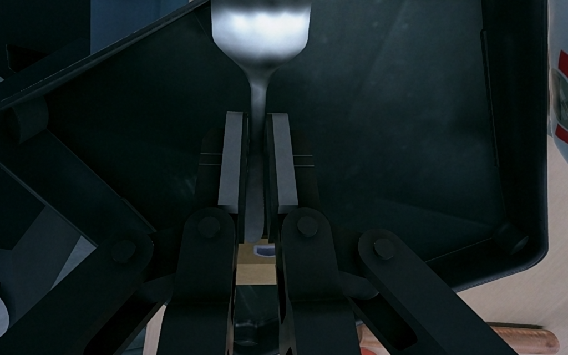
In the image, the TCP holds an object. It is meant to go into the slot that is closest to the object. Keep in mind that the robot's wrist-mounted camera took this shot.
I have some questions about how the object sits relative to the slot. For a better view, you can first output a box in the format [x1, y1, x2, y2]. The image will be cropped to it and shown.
[200, 210, 300, 310]
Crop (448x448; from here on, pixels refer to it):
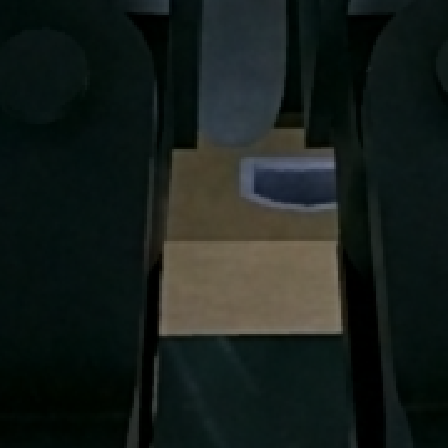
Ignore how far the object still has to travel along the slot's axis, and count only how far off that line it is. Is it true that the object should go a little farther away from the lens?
Yes
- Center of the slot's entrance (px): (307, 184)
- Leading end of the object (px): (234, 141)
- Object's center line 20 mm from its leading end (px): (238, 68)
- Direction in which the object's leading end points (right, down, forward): [-0.10, 0.57, 0.82]
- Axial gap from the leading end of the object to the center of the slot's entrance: 22.5 mm
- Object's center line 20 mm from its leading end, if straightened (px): (241, 70)
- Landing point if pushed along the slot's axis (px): (228, 207)
